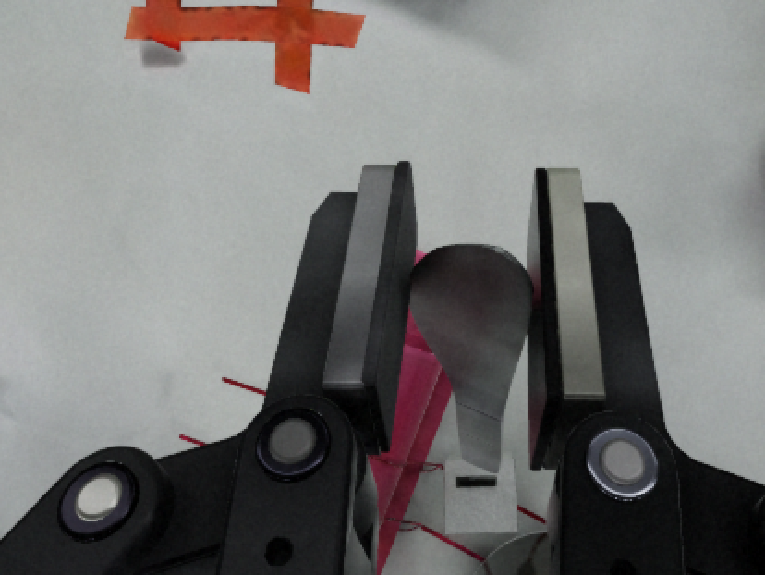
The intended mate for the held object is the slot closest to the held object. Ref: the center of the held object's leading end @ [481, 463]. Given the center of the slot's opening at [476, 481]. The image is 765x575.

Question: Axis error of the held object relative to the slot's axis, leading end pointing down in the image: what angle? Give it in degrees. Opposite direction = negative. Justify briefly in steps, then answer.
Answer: Leading end at [481, 463]
50 mm back along its center line: [479, 443]
If it were straight, that would be at [481, 450]
The difference has a component of 6.2 px up in the image
At about 3.24 px/mm, that's 6.2 / 3.24 = 1.9 mm
Its tail end leans asin(1.9 / 50) = 2° that way, so its leading end points down in the image
Answer: +2

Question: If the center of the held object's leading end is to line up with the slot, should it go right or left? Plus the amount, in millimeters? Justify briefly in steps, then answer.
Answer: Leading end at [481, 463], slot at [476, 481]
Gap along the axis ≈ 15.5 mm
Pushed straight in, it lands at [480, 467]
Its miss has a component of 4.8 px right
Scale that way ≈ 2.46 px/mm
Offset = 4.8 / 2.46 = 2.0 mm
Answer: 2.0 mm left

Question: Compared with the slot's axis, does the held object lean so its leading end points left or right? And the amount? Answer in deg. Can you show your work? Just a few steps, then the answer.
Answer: Leading end at [481, 463]
50 mm back along its center line: [479, 443]
If it were straight, that would be at [481, 450]
The difference has a component of 2.1 px left
At about 3.07 px/mm, that's 2.1 / 3.07 = 0.7 mm
Its tail end leans asin(0.7 / 50) = 1° that way, so its leading end points right
Answer: 1° right

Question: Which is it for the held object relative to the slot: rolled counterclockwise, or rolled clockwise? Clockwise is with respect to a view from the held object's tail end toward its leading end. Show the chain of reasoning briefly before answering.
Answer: Across its leading end, its midline runs from [466, 457] to [496, 470]
Matched to the slot, that would run from [464, 464] to [497, 463]
So it's rolled about 25° clockwise
Answer: clockwise

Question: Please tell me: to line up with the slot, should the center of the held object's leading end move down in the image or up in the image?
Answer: down

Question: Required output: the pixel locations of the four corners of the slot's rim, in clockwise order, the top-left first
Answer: [455, 476], [496, 475], [496, 486], [456, 487]

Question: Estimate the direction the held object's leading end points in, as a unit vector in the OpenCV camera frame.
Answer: [0.03, 0.46, 0.89]

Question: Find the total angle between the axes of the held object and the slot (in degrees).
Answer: 2
